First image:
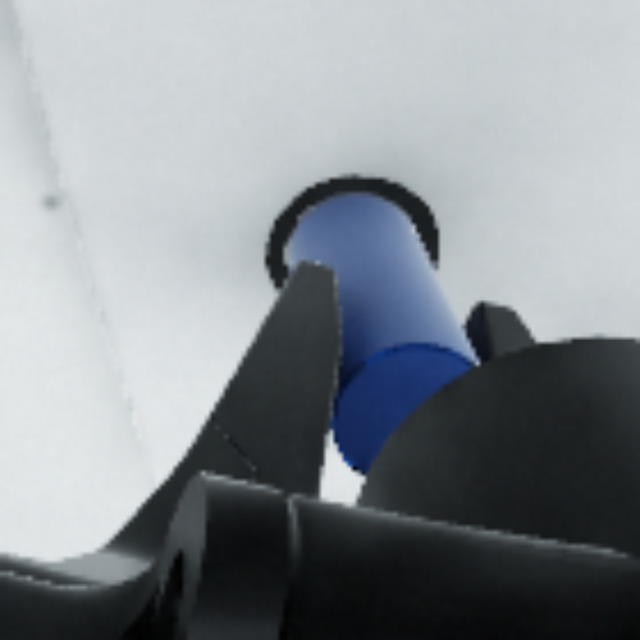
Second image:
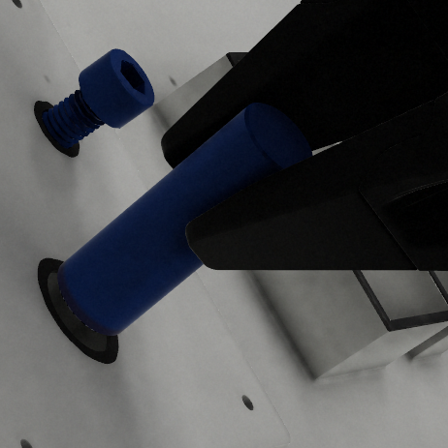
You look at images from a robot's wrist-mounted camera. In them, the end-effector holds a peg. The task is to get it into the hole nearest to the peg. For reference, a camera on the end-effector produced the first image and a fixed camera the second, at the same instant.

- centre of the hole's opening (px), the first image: (352, 252)
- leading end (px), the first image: (352, 251)
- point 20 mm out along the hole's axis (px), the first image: (368, 331)
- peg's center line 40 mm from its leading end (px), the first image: (399, 377)
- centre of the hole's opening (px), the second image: (79, 310)
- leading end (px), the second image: (89, 299)
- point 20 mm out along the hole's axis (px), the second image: (164, 252)
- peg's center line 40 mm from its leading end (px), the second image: (241, 171)
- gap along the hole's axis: 4 mm
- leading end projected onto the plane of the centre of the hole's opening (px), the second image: (73, 310)
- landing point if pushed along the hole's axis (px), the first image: (350, 237)

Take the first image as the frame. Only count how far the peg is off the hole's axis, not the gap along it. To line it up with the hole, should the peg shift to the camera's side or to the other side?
the other side

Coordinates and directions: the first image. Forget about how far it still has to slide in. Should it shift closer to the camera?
No

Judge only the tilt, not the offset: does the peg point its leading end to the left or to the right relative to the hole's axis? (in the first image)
left

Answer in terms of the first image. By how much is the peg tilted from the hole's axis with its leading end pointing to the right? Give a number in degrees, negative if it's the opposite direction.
-3

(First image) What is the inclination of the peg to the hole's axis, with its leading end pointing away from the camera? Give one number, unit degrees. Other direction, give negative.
8

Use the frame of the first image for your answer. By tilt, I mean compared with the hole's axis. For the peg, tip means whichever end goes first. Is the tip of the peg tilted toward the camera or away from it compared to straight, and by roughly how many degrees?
Away from the camera, 8°

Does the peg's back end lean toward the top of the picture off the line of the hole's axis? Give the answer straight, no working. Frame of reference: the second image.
yes

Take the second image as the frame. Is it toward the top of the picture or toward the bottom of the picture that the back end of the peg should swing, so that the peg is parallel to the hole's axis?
down
